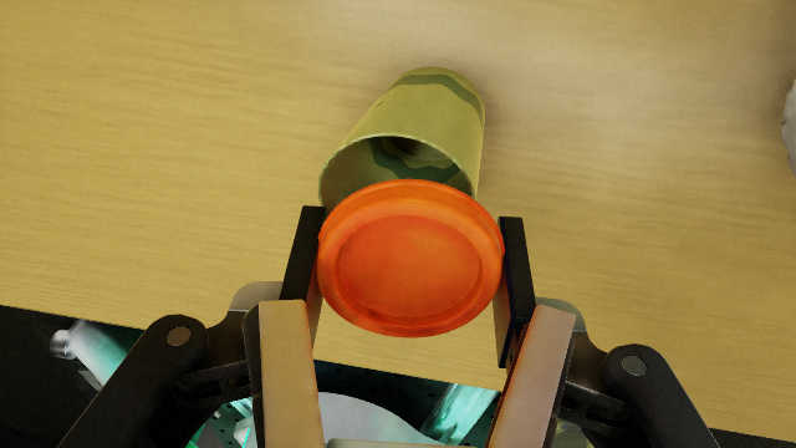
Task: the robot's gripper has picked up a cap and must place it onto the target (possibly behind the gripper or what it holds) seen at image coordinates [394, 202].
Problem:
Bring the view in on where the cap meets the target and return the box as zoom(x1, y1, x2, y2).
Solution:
zoom(250, 68, 630, 448)
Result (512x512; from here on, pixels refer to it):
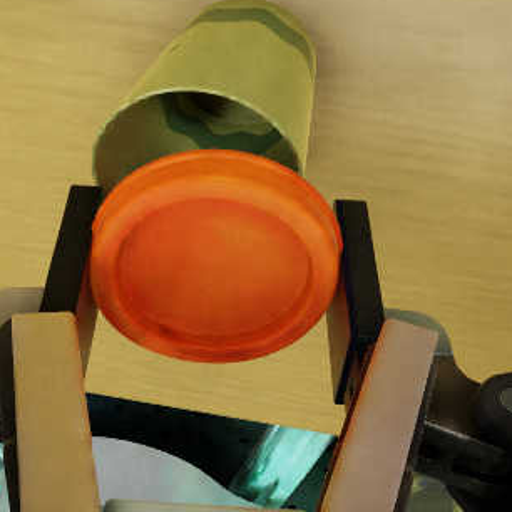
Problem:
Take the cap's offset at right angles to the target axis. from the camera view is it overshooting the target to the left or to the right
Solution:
to the right
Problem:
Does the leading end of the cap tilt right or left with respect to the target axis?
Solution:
Left
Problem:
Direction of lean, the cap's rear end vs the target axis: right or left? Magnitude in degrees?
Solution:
5 degrees right
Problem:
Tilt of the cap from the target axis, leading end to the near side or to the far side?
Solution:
Far side
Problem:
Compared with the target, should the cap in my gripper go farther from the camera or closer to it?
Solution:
It should go closer to the camera.
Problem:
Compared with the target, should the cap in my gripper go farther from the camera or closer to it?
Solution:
It should go closer to the camera.
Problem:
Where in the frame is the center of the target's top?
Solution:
[194, 180]
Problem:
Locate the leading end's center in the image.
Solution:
[212, 255]
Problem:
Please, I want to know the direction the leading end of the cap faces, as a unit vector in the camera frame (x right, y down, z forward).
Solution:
[0.07, -0.61, 0.79]
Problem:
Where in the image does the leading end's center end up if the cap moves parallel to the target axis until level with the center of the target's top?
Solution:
[221, 218]
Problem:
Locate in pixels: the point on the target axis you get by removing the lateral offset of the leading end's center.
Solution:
[183, 217]
